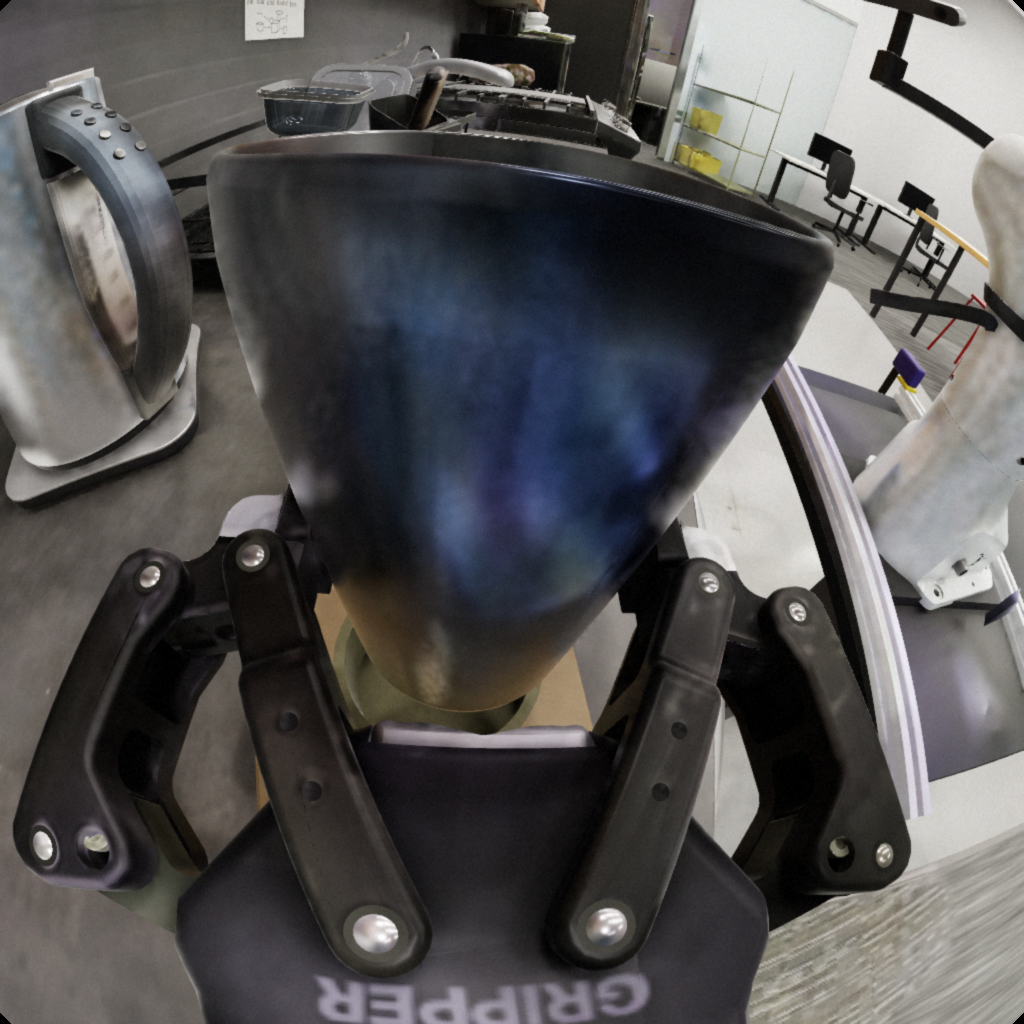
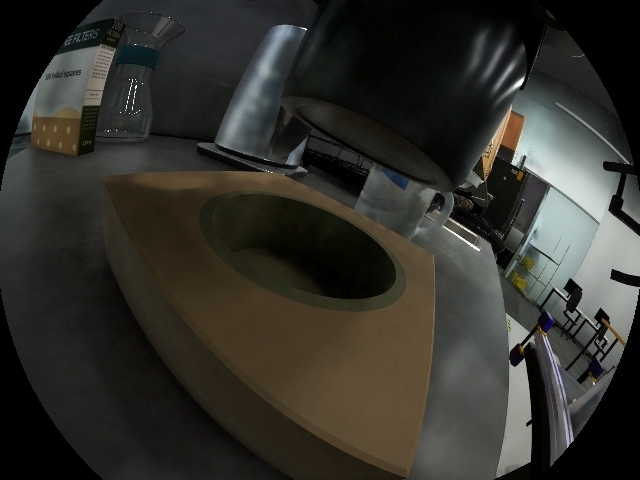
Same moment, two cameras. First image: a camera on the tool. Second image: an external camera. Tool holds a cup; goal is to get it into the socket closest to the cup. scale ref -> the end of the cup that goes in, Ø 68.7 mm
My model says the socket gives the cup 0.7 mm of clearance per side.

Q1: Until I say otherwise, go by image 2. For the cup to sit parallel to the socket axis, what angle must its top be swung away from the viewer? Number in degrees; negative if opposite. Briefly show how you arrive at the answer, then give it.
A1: If it were straight, the cup would be seen about 94° from end-on
It's seen about 100° from end-on
Its top leans 100 - 94 = 6° away from the viewer, so its leading end points toward the viewer
=> -6
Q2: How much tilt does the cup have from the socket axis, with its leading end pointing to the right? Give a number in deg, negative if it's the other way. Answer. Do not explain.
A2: -5
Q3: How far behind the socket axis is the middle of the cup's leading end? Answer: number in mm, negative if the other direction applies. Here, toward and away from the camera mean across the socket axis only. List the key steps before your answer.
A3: Image 2: leading end at (366, 145), socket at (310, 231)
Image 1: leading end at (461, 623), socket at (437, 659)
Let g be the gap along the axis, d the offset away from image 2's camera, and s the offset to the right in image 2
s ≈ 6.4 mm
In image 2 it looks 30.9 mm out along the axis: 0.93 g + 0.38 d - 0.02 s = 30.9
In image 1 it looks 10.6 mm out along the axis: 0.34 g + 0.85 d + 0.4 s = 10.6
Solving: g = 35.3 mm, d = -4.6 mm
=> -4.6
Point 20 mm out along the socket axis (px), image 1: (436, 638)
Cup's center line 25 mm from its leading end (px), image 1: (467, 574)
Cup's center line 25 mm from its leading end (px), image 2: (399, 83)
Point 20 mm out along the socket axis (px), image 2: (330, 181)
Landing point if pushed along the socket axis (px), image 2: (324, 243)
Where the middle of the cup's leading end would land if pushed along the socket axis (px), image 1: (459, 662)
